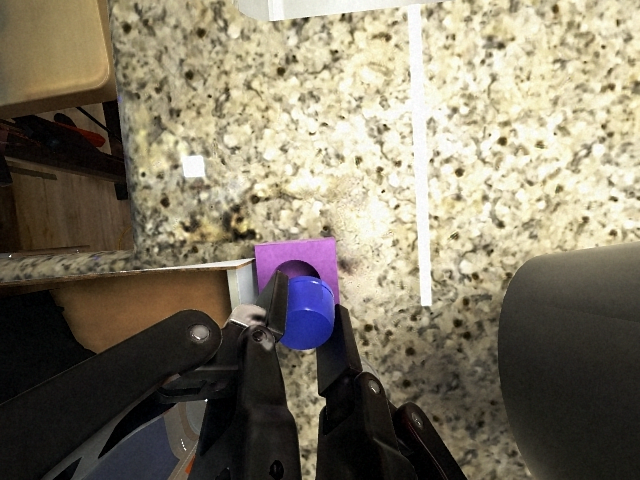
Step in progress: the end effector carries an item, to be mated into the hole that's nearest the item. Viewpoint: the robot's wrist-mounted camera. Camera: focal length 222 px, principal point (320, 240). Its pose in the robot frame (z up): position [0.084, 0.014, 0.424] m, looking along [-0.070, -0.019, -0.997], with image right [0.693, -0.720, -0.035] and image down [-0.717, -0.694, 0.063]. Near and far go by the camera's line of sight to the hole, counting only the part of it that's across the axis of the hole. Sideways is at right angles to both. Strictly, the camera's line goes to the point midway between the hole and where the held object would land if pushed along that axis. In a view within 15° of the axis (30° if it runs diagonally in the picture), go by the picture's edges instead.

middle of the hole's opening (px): (295, 285)
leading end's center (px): (304, 299)
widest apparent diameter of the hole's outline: 52 px
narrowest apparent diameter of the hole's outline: 50 px
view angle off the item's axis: 40.4 deg
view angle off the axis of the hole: 17.2 deg
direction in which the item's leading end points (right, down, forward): [-0.06, -0.43, 0.90]
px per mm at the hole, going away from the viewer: 1.6
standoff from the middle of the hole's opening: 19.6 mm
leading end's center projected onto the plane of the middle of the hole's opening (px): (307, 288)
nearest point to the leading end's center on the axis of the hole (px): (290, 295)
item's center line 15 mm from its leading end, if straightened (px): (300, 309)

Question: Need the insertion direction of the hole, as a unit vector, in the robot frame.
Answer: [0.00, 0.00, -1.00]

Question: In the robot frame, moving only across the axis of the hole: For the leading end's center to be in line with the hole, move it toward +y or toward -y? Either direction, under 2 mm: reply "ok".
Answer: +y

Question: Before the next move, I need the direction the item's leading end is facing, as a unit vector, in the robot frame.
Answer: [0.21, 0.32, -0.92]

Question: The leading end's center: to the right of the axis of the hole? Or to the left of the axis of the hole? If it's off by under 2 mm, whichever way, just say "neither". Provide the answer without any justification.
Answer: right

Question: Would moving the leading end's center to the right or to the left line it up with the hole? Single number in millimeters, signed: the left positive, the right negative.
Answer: 7.8

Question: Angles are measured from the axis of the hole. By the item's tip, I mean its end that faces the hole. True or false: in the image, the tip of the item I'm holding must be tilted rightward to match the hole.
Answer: True

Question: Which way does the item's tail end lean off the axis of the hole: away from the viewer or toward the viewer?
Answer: away

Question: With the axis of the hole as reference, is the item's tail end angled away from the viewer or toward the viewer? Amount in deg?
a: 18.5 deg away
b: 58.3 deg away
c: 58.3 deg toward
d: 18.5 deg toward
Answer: a

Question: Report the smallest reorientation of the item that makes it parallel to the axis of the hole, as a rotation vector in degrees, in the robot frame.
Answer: [-19, 12, 0]
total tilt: 22.6 deg
